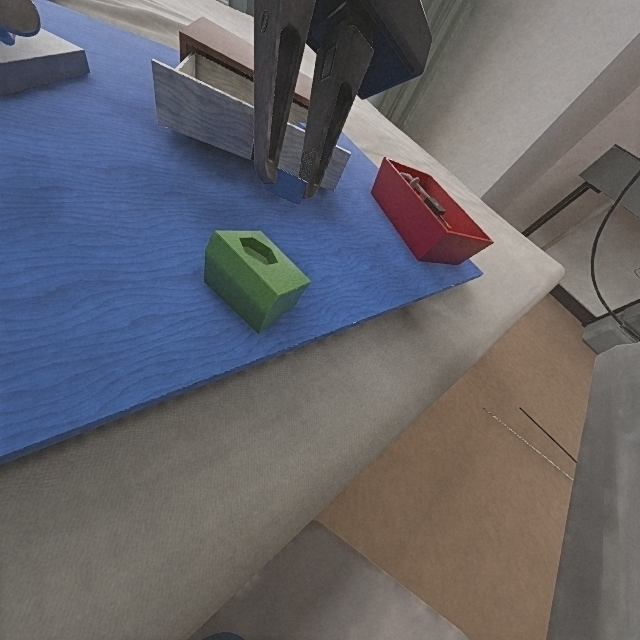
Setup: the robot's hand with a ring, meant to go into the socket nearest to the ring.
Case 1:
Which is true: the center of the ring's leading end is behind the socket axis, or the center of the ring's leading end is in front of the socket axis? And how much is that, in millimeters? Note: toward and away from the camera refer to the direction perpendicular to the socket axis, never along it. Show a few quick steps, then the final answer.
Leading end at (281, 195), socket at (259, 250)
Gap along the axis ≈ 28.5 mm
Pushed straight in, it lands at (257, 236)
Its miss has a component of 10.9 px away from the viewer
Scale that way ≈ 0.71 px/mm
Offset = 10.9 / 0.71 = 15.4 mm
Answer: behind, 15.4 mm
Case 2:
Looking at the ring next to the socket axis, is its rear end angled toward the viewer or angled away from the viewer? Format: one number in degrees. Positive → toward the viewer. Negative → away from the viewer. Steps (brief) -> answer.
If it were straight, the ring would be seen about 76° from end-on
It's seen about 85° from end-on
Its rear end leans 85 - 76 = 9° away from the viewer, so its leading end points toward the viewer
Answer: -9
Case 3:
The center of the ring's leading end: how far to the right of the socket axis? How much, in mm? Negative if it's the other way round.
-4.9
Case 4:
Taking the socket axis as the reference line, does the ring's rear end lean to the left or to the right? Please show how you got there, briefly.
Leading end at (281, 195)
10 mm back along its center line: (287, 176)
If it were straight, that would be at (290, 179)
The difference has a component of 4.4 px to the left
At about 2.03 px/mm, that's 4.4 / 2.03 = 2.2 mm
Its rear end leans asin(2.2 / 10) = 13° that way, so its leading end points to the right
Answer: left
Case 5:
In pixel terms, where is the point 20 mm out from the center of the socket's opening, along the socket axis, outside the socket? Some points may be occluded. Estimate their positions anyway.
(276, 221)
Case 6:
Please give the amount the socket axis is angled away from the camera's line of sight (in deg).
64°
